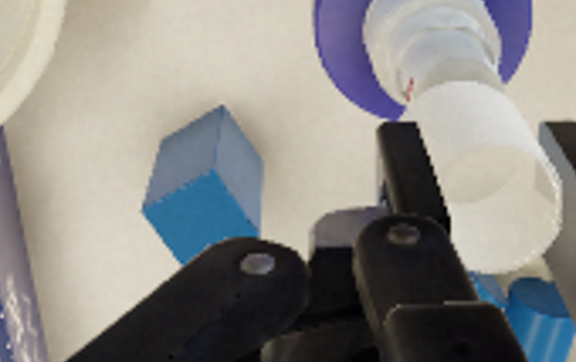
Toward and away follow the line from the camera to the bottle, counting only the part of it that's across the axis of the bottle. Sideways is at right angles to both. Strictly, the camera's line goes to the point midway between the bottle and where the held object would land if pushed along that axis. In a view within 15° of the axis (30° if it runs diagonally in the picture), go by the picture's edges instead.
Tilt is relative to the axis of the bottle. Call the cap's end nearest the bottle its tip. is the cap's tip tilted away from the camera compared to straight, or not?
yes
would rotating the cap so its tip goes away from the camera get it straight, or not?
no
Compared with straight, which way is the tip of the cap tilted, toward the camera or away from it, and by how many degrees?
Away from the camera, 4.7°
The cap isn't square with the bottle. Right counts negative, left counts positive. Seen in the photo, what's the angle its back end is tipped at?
-2.8°
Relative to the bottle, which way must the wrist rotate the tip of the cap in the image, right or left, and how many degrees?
Right, 2.8 degrees
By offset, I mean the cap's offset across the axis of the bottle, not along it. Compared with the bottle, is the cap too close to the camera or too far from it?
Too far
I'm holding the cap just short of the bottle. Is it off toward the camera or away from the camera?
It's off away from the camera.
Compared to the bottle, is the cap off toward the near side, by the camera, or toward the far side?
Toward the far side, 6.9 mm.
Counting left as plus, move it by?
-2.9 mm
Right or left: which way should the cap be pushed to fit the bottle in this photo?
It should be pushed to the right.
